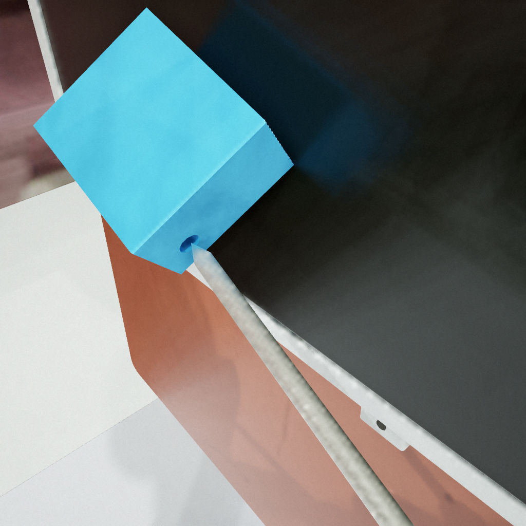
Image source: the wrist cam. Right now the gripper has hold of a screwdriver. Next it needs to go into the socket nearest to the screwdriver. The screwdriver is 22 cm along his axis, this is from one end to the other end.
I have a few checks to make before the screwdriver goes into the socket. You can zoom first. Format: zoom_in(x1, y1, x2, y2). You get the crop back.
zoom_in(160, 190, 260, 290)
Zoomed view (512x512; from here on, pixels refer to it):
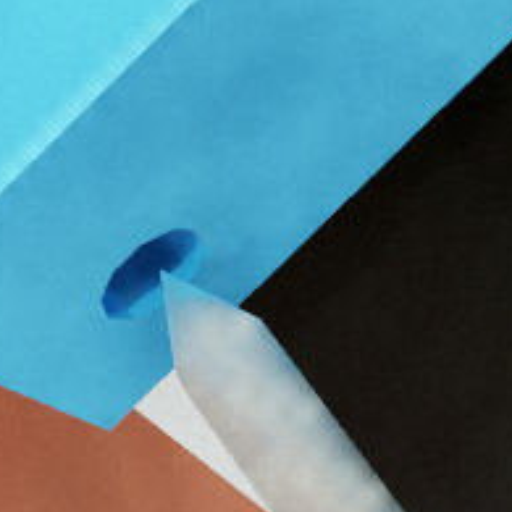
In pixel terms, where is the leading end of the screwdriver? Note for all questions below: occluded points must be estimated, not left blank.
(159, 269)
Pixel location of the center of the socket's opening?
(154, 274)
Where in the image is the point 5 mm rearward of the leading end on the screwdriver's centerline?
(211, 340)
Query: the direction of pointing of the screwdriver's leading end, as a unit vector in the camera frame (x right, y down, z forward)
[-0.54, -0.67, 0.50]
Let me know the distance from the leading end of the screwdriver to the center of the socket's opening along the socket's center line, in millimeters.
0.0 mm
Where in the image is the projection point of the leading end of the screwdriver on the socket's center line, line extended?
(154, 275)
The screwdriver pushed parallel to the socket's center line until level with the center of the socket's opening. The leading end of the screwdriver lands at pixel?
(159, 268)
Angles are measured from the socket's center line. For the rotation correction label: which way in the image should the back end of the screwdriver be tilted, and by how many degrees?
Right, 3.2°
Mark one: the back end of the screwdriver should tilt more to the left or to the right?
right
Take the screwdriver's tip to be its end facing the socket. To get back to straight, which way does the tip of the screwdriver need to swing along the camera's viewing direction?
Toward the camera
